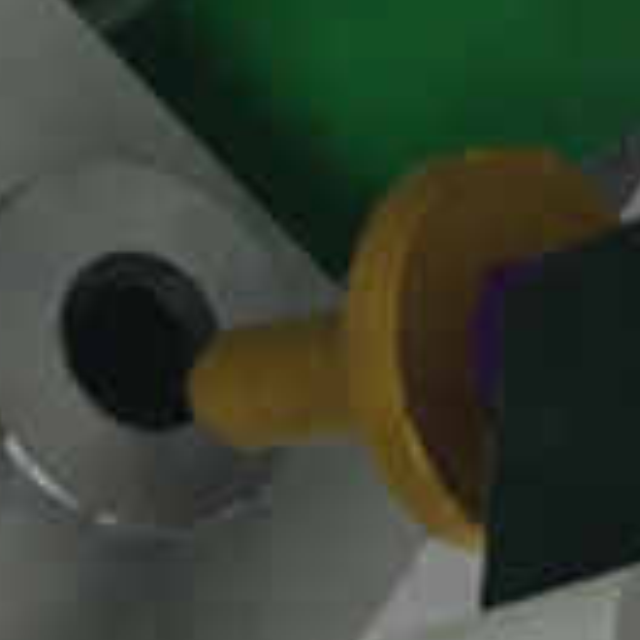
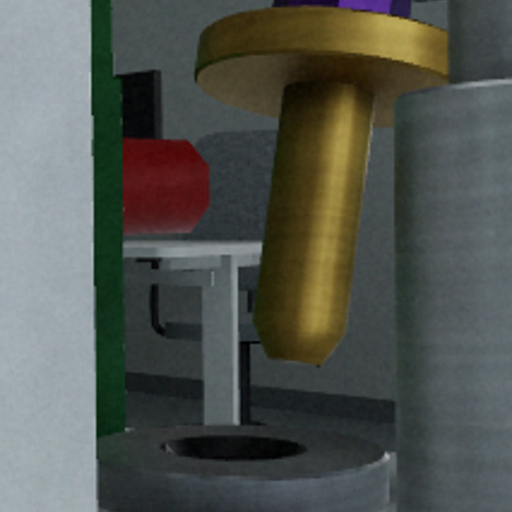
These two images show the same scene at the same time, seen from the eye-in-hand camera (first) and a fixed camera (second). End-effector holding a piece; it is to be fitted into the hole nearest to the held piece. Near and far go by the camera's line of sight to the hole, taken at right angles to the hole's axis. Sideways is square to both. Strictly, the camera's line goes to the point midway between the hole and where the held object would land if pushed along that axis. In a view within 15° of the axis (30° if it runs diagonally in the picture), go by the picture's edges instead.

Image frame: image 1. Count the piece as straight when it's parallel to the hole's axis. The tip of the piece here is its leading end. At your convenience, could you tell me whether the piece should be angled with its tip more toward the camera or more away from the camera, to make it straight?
Away
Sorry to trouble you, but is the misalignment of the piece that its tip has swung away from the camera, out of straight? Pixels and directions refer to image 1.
No
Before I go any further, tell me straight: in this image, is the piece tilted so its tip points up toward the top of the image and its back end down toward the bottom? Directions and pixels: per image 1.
Yes
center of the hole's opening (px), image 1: (143, 340)
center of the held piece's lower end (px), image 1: (214, 391)
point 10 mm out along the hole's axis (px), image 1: (223, 300)
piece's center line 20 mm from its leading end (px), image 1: (437, 361)
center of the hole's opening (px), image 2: (232, 447)
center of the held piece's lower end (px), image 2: (294, 362)
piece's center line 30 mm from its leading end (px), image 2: (337, 28)
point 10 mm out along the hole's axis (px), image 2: (231, 333)
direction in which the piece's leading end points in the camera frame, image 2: [-0.15, 0.98, -0.10]
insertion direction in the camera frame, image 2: [0.02, 1.00, 0.03]
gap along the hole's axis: 7 mm
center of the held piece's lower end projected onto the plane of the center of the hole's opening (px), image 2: (295, 447)
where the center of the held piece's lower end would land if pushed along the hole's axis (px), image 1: (155, 418)
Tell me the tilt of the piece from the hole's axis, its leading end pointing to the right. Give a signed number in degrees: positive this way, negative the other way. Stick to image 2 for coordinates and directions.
-7.9
